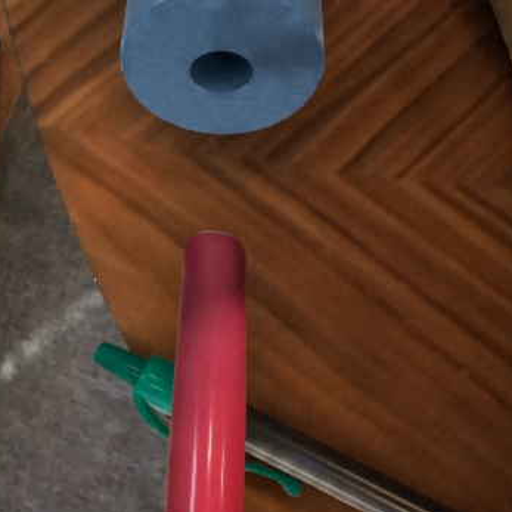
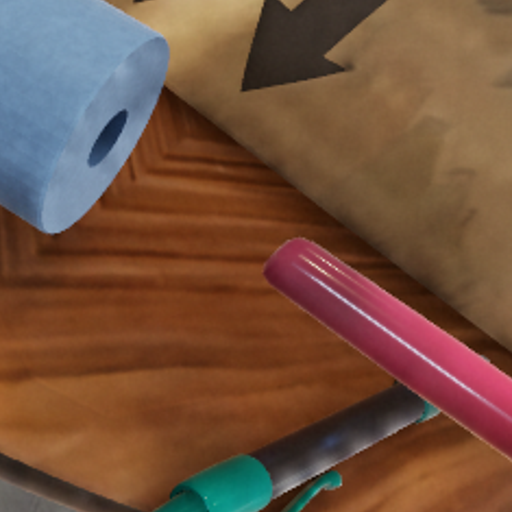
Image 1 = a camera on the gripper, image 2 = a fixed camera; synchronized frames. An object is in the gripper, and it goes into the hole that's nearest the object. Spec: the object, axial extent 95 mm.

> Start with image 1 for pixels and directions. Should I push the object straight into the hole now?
Not yet. Swing the object's rear end 4.7° closer to the camera, pivoting on its leading end. Move the object 2 mm closer to the camera. Then slide it straight in.
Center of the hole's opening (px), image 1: (221, 72)
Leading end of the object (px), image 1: (215, 234)
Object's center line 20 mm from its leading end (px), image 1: (209, 362)
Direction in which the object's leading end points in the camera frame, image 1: [0.05, -0.94, 0.34]
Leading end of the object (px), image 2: (272, 252)
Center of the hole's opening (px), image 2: (108, 138)
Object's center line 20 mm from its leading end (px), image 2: (383, 331)
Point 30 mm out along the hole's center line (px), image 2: (274, 241)
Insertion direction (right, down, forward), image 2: [-0.83, -0.53, 0.18]
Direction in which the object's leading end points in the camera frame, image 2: [-0.80, -0.59, 0.12]
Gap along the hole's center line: 30 mm
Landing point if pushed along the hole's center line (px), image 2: (104, 149)
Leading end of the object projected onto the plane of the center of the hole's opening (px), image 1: (221, 81)

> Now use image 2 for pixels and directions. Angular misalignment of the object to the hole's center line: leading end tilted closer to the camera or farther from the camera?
Closer

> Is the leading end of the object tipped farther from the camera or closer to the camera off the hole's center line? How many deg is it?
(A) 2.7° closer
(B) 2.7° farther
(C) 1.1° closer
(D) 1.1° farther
A
